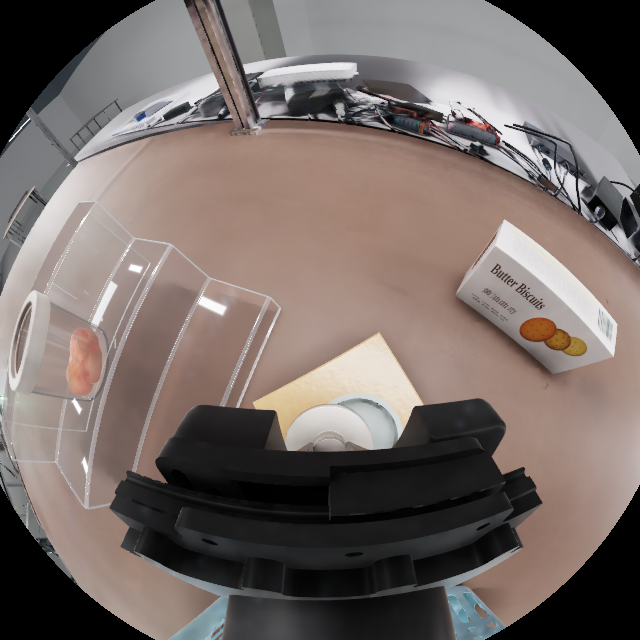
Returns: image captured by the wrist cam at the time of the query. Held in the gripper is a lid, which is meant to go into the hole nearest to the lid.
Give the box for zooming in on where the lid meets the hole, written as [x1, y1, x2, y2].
[250, 320, 490, 560]
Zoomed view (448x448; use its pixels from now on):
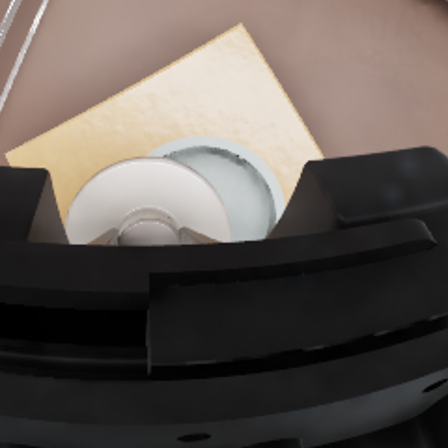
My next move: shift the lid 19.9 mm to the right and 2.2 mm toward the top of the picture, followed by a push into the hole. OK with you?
Not yet. Swing the lid's rear end 7 degrees to the left, pivoting on its leading end. Then make that move, and push it straight in.
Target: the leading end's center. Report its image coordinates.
[147, 236]
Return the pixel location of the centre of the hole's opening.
[200, 220]
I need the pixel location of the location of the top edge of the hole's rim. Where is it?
[199, 146]
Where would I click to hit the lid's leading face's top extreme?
[147, 156]
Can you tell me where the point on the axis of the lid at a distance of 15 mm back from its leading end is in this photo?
[148, 243]
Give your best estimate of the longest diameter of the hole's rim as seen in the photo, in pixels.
153 px
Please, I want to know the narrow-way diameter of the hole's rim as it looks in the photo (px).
144 px
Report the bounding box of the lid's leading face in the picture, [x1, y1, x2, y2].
[64, 156, 229, 312]
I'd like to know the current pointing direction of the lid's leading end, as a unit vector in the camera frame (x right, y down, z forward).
[0.01, 0.34, 0.94]
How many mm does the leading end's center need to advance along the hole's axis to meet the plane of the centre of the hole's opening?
Unclear from nearly end-on: about 18 to 39 mm. A look from the side would help.
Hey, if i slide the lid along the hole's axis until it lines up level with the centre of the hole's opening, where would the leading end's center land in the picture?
[153, 226]
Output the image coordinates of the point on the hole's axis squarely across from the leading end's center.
[201, 230]
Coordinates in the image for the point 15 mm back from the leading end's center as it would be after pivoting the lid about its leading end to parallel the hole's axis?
[143, 244]
